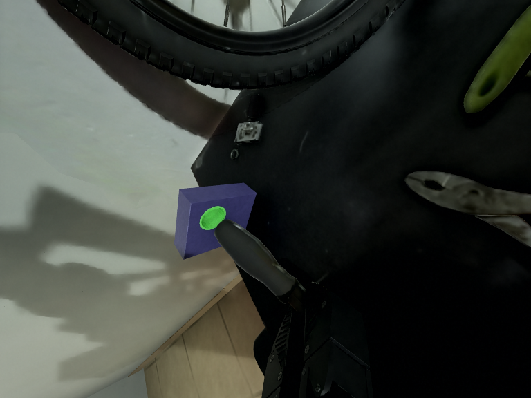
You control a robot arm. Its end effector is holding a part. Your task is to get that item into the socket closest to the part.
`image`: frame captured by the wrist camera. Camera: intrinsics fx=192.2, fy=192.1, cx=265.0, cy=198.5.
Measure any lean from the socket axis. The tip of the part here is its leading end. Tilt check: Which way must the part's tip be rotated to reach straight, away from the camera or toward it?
The tip must be rotated 7° away from the camera.
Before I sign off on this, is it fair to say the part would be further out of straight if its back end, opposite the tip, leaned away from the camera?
Yes
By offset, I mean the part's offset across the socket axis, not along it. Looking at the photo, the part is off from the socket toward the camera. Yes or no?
No
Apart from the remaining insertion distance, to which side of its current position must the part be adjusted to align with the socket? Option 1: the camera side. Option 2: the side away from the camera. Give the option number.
1
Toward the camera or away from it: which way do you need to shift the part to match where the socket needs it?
Toward
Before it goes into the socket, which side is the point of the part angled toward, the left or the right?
It's angled toward the left.
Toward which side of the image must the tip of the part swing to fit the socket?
Right
